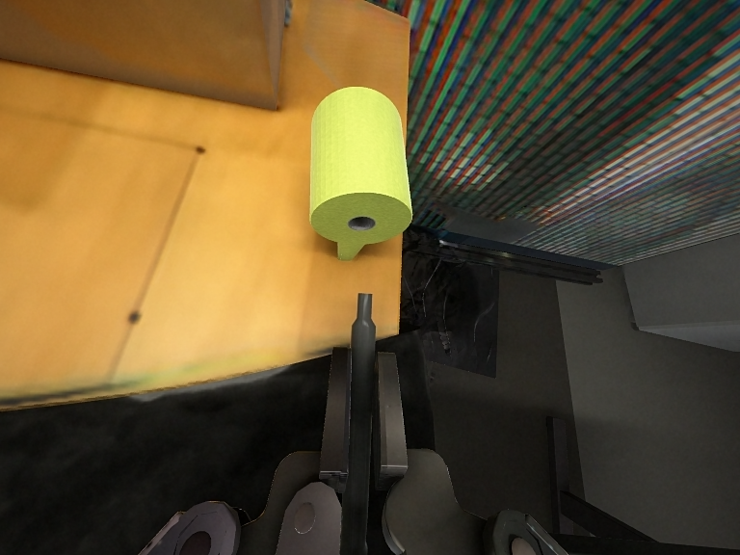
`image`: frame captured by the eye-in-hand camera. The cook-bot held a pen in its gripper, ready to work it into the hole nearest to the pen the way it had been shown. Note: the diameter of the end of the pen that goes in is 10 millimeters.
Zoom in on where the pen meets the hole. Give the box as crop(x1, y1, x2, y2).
crop(260, 170, 470, 380)
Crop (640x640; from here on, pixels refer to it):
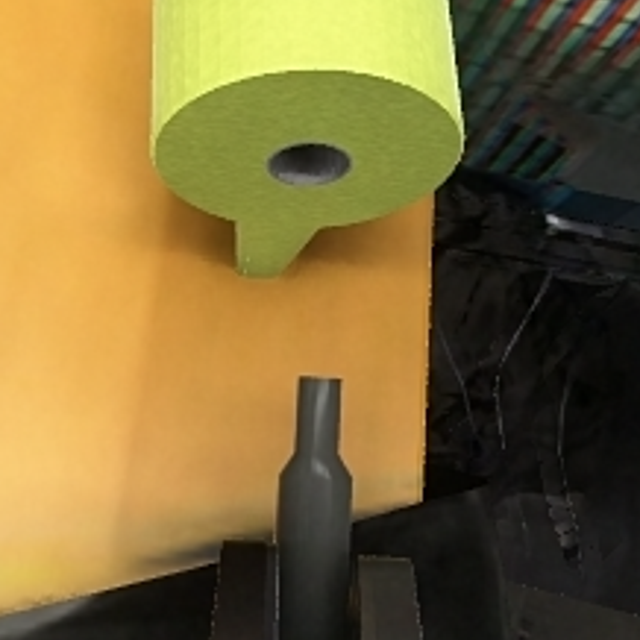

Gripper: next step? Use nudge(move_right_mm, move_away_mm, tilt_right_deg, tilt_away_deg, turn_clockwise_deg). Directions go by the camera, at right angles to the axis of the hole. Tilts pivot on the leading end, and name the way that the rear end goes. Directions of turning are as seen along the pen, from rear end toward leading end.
nudge(0.0, -2.6, 6, -11, 0)
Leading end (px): (320, 377)
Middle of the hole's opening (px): (309, 165)
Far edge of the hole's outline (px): (310, 184)
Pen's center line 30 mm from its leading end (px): (308, 607)
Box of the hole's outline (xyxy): [269, 144, 349, 184]
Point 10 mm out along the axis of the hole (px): (312, 229)
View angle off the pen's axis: 89 deg
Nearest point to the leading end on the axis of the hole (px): (320, 373)
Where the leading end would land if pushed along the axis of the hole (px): (309, 174)
